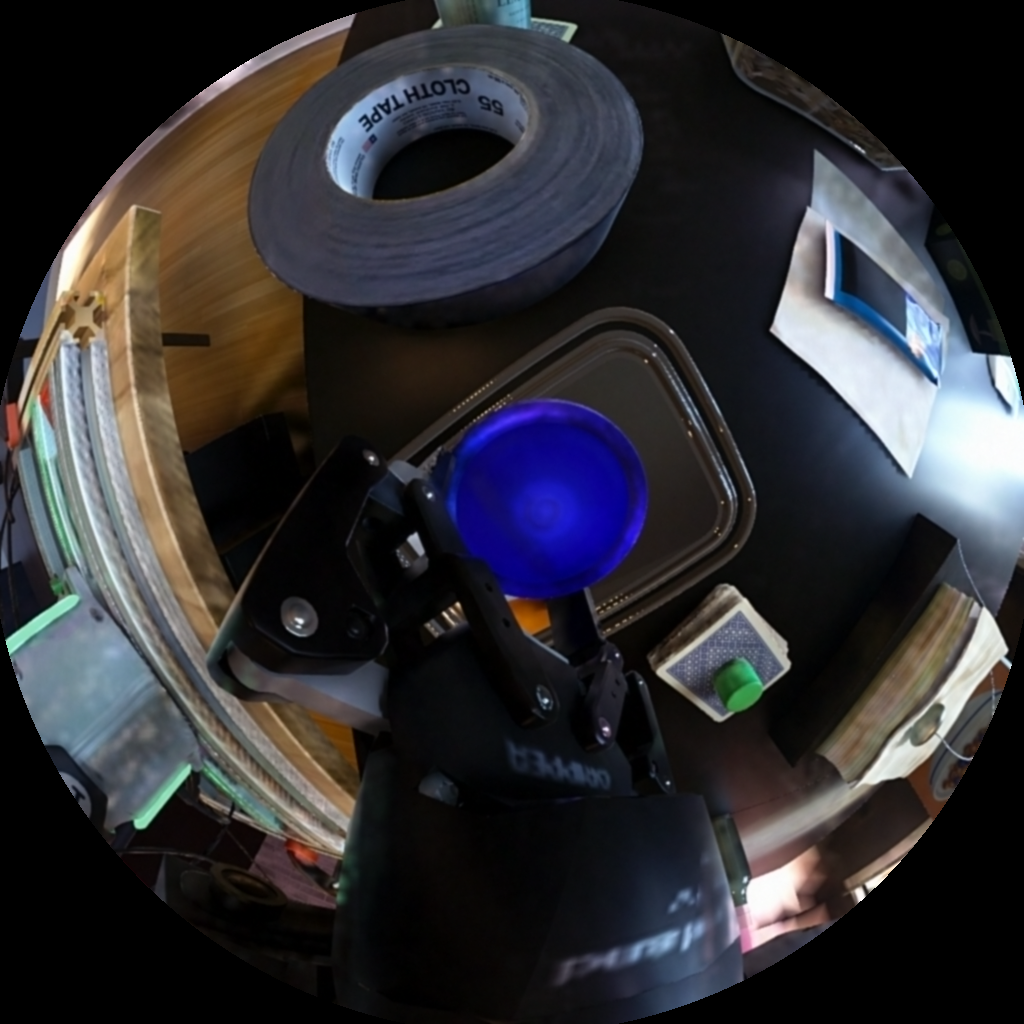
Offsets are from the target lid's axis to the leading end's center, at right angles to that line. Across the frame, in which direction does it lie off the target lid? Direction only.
left
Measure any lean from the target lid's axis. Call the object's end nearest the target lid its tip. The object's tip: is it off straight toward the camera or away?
Toward, by 7°.
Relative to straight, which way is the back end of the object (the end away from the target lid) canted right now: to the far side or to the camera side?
Far side
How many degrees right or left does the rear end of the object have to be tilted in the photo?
6° left.
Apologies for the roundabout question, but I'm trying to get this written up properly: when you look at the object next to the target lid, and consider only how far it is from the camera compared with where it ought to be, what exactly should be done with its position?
Move it farther from the camera
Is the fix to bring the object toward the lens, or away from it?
Away from the lens, 13 mm.
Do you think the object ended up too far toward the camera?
Yes
